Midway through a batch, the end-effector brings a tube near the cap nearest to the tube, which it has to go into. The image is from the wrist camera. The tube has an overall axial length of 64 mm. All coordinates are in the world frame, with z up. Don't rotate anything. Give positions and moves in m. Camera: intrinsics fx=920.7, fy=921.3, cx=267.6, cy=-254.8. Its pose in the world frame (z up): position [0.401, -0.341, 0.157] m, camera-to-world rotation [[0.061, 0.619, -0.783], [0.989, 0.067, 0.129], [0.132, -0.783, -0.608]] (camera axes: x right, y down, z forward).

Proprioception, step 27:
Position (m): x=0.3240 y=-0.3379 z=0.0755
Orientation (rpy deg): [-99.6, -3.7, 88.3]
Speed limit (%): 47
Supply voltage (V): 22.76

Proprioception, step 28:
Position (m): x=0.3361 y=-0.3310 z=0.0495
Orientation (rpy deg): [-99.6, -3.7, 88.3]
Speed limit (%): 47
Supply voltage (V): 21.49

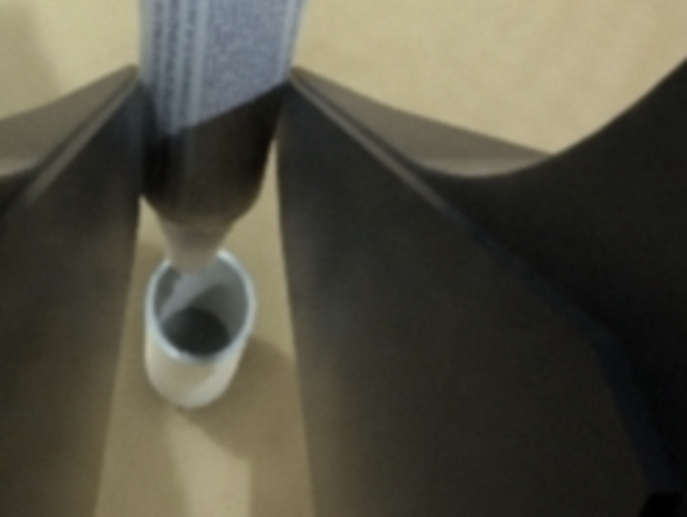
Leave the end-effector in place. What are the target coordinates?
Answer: x=0.3361 y=-0.3310 z=0.0495
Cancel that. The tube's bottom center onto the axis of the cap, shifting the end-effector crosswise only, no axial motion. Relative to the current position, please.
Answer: x=0.0026 y=0.0021 z=0.0000
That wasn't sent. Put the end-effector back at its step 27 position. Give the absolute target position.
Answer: x=0.3240 y=-0.3379 z=0.0755
